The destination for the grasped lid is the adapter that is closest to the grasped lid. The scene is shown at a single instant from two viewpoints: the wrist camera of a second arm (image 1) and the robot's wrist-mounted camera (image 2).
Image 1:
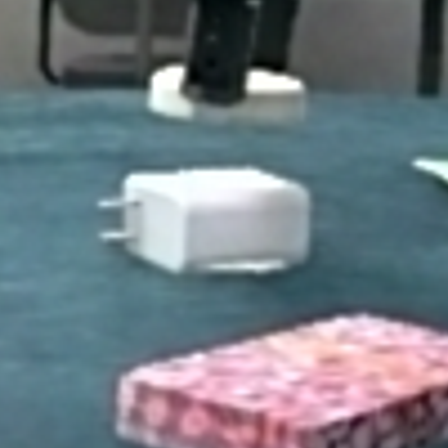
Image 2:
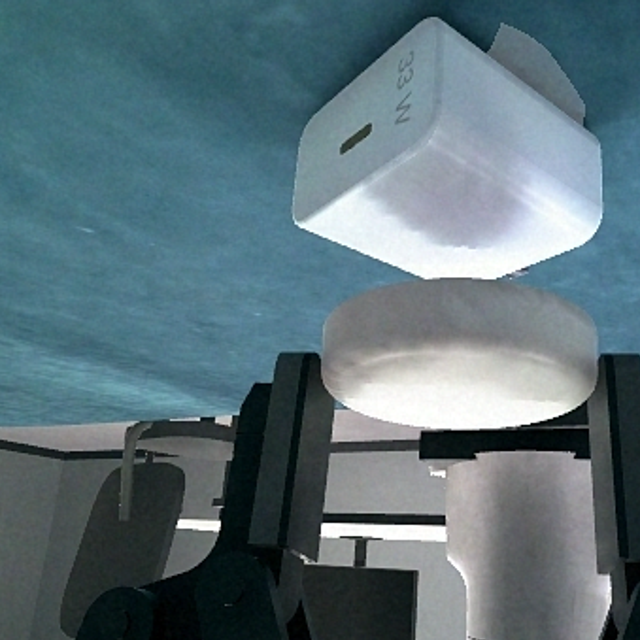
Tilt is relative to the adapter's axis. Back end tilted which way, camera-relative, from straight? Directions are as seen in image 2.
Toward the camera.

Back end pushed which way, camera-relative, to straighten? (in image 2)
Away from the camera.

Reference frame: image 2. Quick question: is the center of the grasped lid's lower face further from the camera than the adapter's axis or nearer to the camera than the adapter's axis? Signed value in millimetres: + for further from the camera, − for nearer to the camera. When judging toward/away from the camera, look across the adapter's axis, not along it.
-5.2

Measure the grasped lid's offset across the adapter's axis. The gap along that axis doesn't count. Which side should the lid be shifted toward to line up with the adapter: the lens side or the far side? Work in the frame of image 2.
the far side

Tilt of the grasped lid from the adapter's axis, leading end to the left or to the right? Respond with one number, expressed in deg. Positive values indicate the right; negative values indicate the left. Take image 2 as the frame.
-1

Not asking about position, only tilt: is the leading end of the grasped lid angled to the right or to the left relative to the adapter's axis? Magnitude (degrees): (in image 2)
Left, 1°

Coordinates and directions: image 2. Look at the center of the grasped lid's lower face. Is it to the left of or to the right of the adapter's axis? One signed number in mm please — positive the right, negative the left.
3.9
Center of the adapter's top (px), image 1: (215, 180)
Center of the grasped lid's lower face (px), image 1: (227, 112)
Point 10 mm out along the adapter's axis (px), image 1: (216, 154)
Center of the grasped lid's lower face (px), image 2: (458, 339)
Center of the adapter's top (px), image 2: (443, 235)
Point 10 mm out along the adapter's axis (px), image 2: (442, 276)
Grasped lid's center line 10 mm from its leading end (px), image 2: (457, 385)
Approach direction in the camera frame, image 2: [0.05, -0.96, 0.27]
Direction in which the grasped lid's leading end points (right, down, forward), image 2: [0.04, -0.94, 0.33]
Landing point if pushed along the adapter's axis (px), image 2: (462, 224)
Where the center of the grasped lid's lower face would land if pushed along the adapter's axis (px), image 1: (225, 183)
